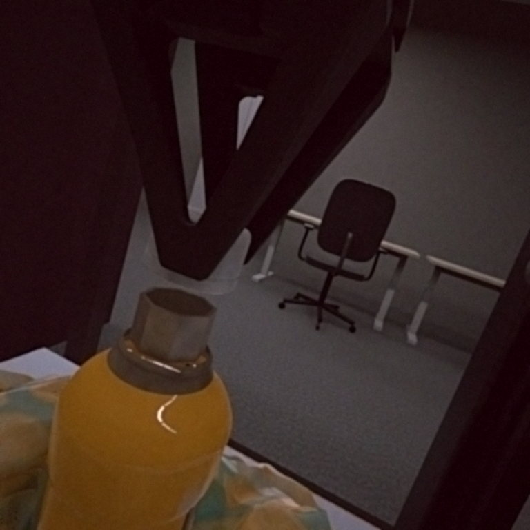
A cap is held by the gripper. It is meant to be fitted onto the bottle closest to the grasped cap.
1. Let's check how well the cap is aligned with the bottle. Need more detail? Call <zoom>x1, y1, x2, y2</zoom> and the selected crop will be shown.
<zoom>120, 200, 290, 370</zoom>
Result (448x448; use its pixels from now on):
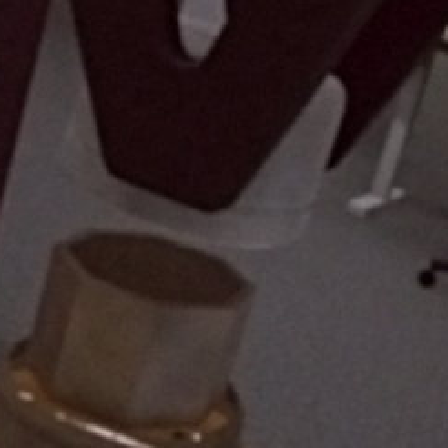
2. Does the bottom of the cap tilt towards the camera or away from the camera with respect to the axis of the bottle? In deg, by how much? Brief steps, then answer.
If it were straight, the cap would be seen about 75° from end-on
It's seen about 72° from end-on
Its top leans 75 - 72 = 3° towards the camera, so its bottom points away from the camera
Answer: Away, 3 degrees
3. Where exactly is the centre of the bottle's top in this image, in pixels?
[158, 267]
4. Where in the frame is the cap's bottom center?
[184, 191]
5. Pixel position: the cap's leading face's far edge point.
[194, 158]
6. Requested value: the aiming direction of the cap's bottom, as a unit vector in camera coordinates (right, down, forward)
[-0.35, 0.91, 0.23]
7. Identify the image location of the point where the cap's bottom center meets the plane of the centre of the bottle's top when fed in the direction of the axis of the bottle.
[163, 268]
